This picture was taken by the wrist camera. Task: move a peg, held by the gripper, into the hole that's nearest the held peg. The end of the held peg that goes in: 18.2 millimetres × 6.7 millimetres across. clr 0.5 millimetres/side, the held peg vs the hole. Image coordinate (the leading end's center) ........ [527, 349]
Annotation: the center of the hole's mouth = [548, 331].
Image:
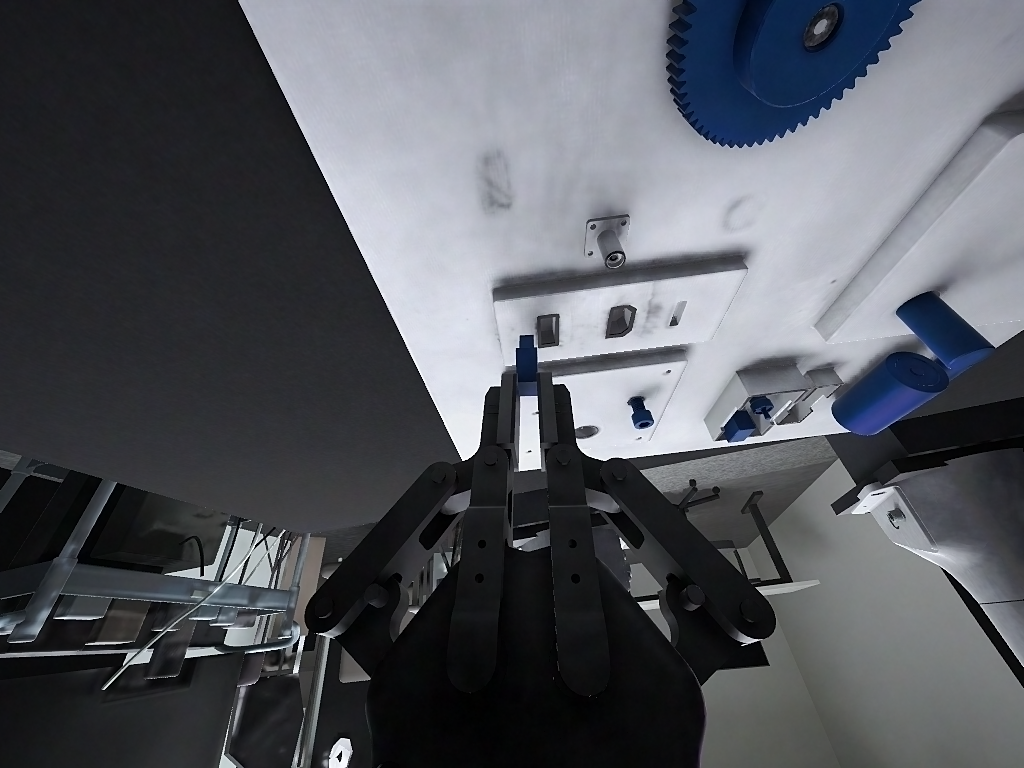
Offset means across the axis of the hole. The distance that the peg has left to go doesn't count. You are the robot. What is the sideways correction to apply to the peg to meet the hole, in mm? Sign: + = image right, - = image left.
+11.6 mm

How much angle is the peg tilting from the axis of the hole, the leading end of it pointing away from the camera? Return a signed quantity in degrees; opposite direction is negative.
7.3

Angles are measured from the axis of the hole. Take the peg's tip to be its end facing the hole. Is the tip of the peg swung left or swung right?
It's swung right.
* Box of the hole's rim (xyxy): [540, 316, 555, 345]
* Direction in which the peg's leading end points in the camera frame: [0.03, -0.75, 0.66]
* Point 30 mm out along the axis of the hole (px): [557, 379]
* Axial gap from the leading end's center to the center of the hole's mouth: 10.7 mm
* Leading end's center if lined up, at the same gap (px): [551, 347]
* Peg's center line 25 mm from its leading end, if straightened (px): [533, 391]
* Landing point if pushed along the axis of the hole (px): [525, 333]
